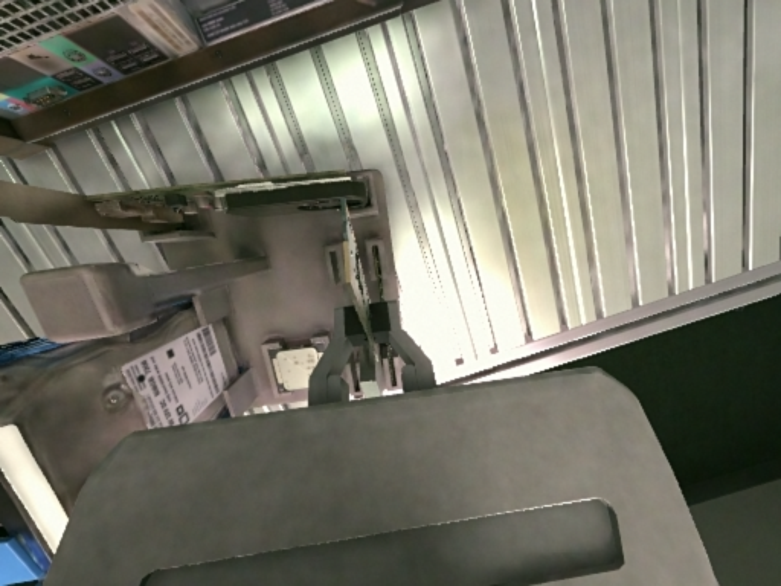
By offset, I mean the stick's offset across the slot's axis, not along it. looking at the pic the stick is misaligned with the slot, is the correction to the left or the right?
to the left
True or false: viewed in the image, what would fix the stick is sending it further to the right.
False
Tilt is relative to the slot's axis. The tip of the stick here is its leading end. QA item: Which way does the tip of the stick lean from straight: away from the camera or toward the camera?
The tip leans 18° away from the camera.
